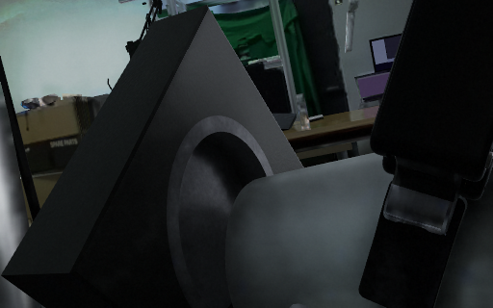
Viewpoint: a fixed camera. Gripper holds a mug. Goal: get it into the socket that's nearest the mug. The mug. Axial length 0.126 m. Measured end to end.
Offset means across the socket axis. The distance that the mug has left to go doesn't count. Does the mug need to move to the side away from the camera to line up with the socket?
No
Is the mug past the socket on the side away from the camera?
Yes
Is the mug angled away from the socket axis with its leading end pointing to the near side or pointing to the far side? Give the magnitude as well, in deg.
near side, 1 degree
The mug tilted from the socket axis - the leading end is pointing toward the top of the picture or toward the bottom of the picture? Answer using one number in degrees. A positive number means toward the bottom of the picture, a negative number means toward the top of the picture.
1
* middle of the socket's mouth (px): (235, 223)
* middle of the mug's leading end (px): (267, 262)
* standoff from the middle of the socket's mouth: 3 mm
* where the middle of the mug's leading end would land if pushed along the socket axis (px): (260, 263)
